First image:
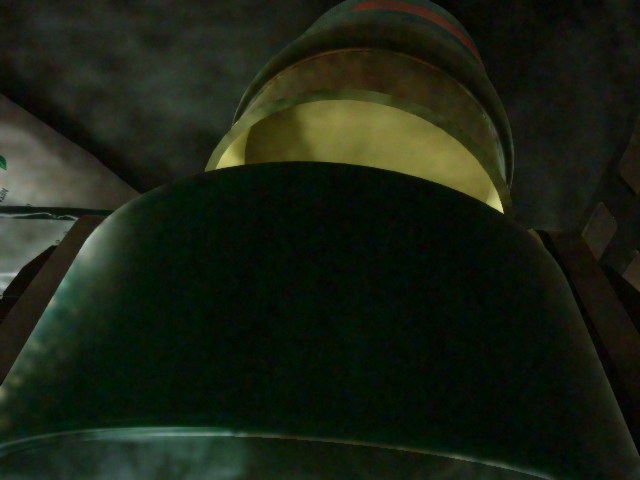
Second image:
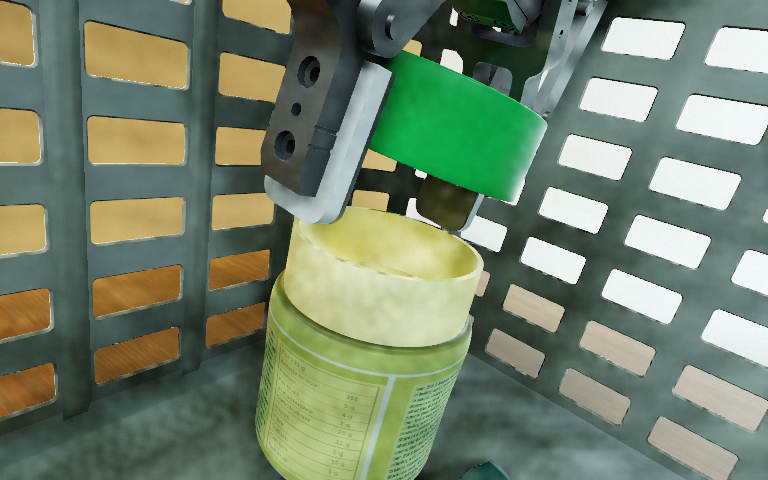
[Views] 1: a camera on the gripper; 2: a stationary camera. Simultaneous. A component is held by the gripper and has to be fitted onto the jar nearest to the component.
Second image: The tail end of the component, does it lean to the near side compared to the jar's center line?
no

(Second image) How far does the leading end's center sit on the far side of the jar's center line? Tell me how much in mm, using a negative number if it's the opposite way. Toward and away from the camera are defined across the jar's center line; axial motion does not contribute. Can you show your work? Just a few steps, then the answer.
The second image: leading end at [407, 155], jar at [389, 237]
The first image: leading end at [316, 354], jar at [346, 244]
Let g be the gap along the axis, d the offset away from the second image's camera, and s the offset to the right in the second image
s ≈ -0.7 mm
In the second image it looks 25.3 mm out along the axis: 0.95 g + 0.31 d = 25.3
In the first image it looks -0.4 mm across the axis (right is positive): 0.75 d + 0.66 s = -0.4
Solving: g = 26.6 mm, d = 0.1 mm
=> 0.1

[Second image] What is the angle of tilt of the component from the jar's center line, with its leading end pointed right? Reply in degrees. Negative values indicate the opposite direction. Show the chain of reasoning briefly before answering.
Leading end at [407, 155]
20 mm back along its center line: [434, 90]
If it were straight, that would be at [423, 87]
The difference has a component of 10.9 px right
At about 3.46 px/mm, that's 10.9 / 3.46 = 3.2 mm
Its tail end leans asin(3.2 / 20) = 9° that way, so its leading end points left
=> -9

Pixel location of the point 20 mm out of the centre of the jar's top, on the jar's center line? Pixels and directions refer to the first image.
[327, 322]

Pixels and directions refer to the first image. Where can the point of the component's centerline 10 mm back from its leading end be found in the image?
[311, 423]

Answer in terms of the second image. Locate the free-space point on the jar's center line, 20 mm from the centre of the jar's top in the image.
[404, 177]

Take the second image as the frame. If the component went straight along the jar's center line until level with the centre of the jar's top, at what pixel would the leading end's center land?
[387, 237]

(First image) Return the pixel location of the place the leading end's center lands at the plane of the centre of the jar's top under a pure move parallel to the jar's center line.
[344, 241]

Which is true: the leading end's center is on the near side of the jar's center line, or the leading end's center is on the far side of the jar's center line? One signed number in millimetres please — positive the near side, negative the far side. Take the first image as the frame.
0.6
